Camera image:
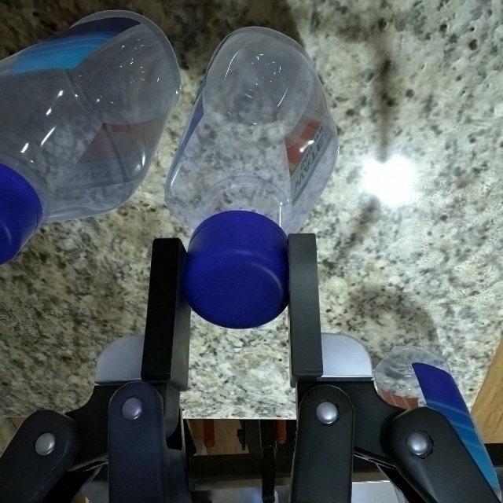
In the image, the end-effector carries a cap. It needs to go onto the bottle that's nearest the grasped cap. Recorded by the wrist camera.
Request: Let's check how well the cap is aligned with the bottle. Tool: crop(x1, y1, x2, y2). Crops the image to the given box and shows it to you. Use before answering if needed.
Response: crop(130, 120, 310, 300)
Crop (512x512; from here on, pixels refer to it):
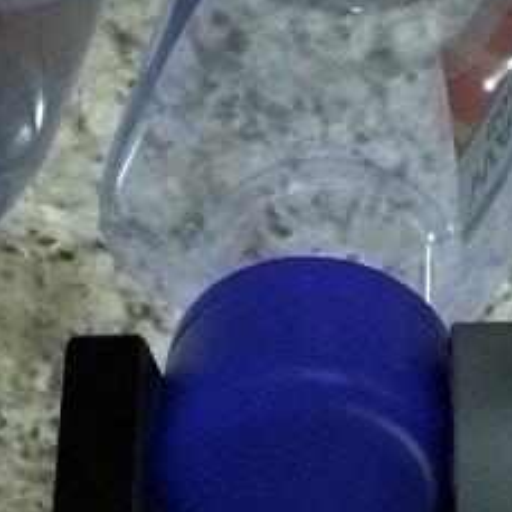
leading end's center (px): (313, 378)
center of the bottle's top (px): (321, 351)
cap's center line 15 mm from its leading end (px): (305, 475)
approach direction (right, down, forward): [0.04, -0.61, 0.79]
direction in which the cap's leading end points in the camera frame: [0.03, -0.62, 0.79]
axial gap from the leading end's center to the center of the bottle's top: 7.9 mm
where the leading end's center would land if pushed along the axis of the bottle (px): (318, 334)

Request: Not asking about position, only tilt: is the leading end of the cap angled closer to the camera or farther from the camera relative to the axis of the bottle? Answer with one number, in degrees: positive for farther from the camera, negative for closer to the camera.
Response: -1

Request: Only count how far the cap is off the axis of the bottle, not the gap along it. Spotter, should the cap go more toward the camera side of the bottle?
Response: No

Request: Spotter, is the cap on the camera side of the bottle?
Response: Yes
